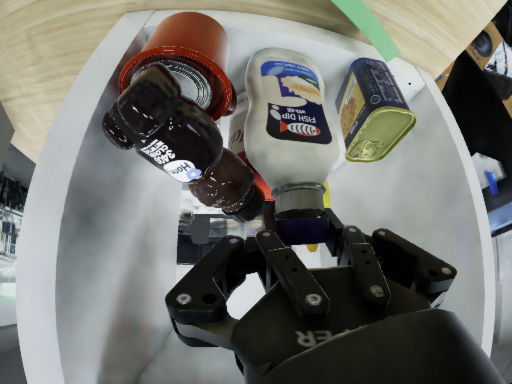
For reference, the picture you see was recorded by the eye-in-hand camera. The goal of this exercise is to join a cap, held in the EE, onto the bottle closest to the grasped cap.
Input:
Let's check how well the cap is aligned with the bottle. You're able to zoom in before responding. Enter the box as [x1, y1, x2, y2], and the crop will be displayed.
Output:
[250, 160, 360, 270]
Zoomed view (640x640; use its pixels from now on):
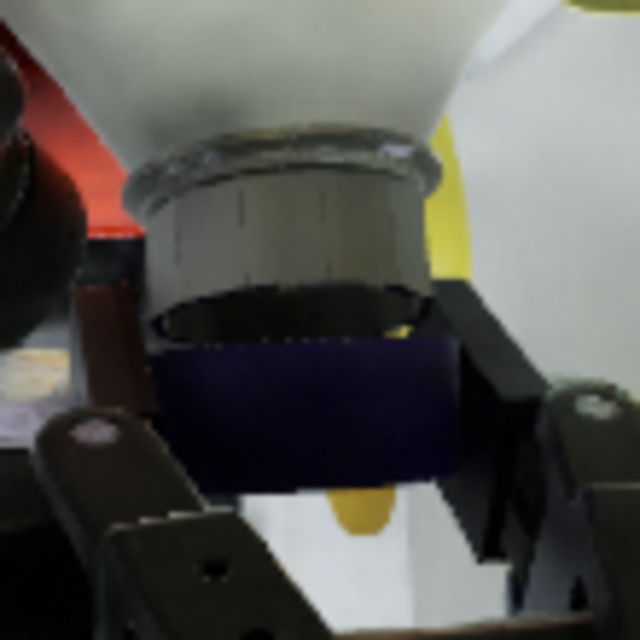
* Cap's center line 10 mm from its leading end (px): (293, 427)
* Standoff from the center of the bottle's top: 3.1 mm
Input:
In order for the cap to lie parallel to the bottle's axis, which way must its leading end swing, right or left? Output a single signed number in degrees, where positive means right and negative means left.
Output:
-1
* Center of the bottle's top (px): (292, 320)
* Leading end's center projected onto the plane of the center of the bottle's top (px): (289, 321)
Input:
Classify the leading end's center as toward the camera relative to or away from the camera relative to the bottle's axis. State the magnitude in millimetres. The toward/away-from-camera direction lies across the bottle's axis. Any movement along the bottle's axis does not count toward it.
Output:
Can't tell exactly from this view: probably between 5.0 mm toward and 9.0 mm away. I'd look again from closer, or from another side.
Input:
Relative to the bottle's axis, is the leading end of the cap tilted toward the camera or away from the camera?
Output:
Toward
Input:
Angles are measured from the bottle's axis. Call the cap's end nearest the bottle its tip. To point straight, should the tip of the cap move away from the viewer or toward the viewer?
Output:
away
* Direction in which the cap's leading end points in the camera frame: [-0.02, -0.98, 0.18]
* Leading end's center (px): (291, 346)
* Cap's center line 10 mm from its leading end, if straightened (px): (295, 426)
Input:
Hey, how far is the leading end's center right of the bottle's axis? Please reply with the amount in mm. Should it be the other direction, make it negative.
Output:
-0.3
